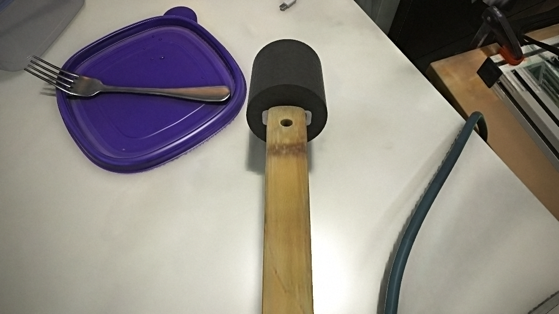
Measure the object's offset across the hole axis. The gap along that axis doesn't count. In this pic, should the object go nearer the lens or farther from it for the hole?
Farther

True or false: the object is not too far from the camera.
True

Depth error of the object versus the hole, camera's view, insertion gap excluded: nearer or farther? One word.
nearer
